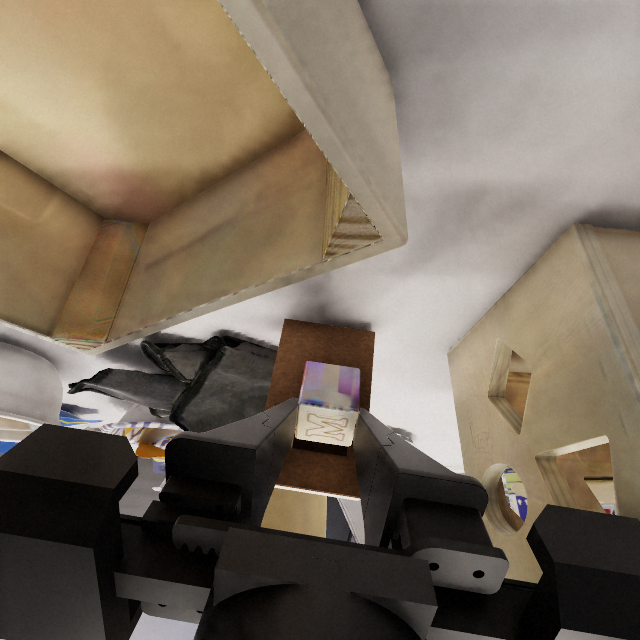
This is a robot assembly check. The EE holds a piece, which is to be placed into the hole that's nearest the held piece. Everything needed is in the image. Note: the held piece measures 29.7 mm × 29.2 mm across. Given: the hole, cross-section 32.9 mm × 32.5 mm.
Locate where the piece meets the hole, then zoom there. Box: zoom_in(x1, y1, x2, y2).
zoom_in(270, 370, 380, 480)
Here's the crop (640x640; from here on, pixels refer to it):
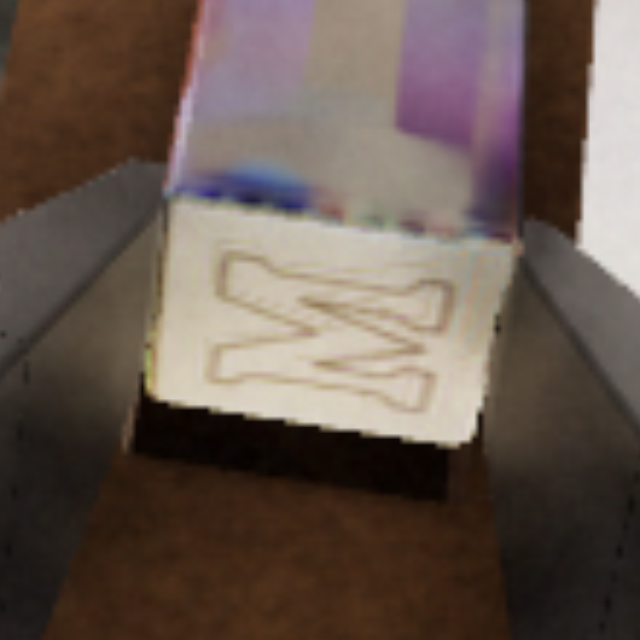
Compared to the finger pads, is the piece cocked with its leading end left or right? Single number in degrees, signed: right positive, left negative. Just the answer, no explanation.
0
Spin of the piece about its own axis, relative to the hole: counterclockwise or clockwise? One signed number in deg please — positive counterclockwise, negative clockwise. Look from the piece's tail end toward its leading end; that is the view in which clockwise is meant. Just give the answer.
0
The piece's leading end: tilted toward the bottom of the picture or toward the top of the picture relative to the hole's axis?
down
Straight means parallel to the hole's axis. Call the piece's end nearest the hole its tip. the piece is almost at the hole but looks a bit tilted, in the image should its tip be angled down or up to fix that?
its tip should be angled up.
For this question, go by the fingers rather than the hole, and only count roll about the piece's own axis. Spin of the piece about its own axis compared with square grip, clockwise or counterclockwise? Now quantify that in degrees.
1° counterclockwise
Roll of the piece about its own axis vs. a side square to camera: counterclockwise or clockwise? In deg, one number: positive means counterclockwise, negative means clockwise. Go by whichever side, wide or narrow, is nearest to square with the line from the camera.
+4
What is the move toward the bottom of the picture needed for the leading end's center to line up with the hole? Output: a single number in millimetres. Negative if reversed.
-0.1
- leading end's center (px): [320, 291]
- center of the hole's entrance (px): [314, 307]
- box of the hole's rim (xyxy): [119, 123, 495, 507]
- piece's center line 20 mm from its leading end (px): [345, 158]
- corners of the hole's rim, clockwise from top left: [176, 123], [495, 172], [463, 507], [119, 453]
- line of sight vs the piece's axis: 36°
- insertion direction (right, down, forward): [-0.05, 0.48, 0.87]
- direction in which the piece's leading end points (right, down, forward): [-0.10, 0.77, 0.63]
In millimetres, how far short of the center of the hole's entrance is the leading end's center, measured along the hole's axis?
Can't tell exactly from nearly end-on: probably 4 to 26 mm. A side view would help.
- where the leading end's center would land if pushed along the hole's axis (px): [315, 308]
